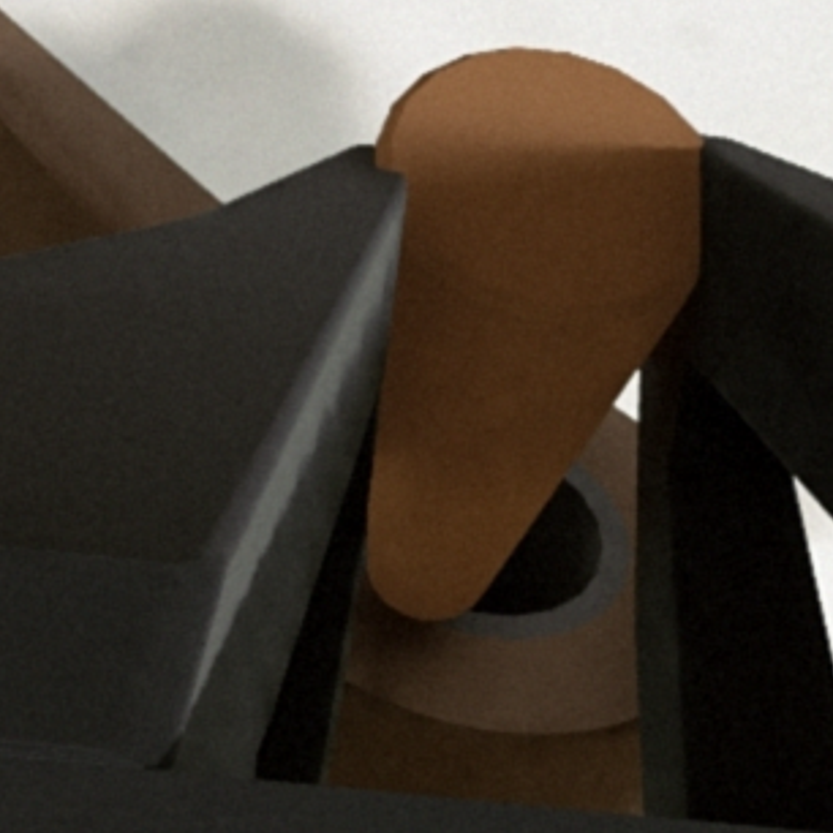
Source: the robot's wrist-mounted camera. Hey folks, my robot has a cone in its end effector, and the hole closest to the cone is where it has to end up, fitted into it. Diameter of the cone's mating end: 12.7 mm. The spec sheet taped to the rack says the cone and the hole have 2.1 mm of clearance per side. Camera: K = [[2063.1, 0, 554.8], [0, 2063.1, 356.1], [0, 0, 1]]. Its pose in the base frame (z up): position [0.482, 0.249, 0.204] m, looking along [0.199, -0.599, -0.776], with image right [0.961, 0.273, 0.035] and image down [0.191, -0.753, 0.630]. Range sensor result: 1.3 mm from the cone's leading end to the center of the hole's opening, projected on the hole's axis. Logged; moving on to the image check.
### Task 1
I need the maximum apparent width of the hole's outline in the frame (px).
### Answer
253 px

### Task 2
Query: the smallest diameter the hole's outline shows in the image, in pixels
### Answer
168 px

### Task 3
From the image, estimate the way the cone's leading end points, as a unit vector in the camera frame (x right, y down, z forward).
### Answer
[-0.21, 0.57, 0.80]

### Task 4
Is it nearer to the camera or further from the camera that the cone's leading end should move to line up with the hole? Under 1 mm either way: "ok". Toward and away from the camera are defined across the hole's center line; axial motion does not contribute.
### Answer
further

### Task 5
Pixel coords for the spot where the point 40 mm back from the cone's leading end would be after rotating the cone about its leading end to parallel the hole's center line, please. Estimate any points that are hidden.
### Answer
(606, 43)

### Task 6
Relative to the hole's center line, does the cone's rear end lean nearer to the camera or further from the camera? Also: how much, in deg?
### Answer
nearer, 15.9°

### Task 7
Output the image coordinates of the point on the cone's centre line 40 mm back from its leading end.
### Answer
(555, 171)

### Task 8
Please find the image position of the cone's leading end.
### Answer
(424, 575)

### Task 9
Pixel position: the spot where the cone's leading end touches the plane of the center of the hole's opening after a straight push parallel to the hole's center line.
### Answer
(420, 589)

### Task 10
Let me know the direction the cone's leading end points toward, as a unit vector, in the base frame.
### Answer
[0.07, -0.96, -0.27]

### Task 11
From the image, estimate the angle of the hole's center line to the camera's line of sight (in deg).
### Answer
48.2°

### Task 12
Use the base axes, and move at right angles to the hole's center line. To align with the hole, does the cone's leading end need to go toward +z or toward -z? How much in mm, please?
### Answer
-z, 7.3 mm

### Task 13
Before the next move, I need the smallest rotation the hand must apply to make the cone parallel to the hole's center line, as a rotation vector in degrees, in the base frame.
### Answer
[-15, 0, -4]

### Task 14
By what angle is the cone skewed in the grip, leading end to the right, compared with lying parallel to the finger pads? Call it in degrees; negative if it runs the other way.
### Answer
-3.8

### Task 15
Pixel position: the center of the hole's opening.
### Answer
(480, 521)

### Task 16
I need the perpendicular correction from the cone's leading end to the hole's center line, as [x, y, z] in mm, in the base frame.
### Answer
[4.1, 0.0, -7.3]

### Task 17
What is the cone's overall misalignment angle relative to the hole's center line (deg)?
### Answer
15.9°
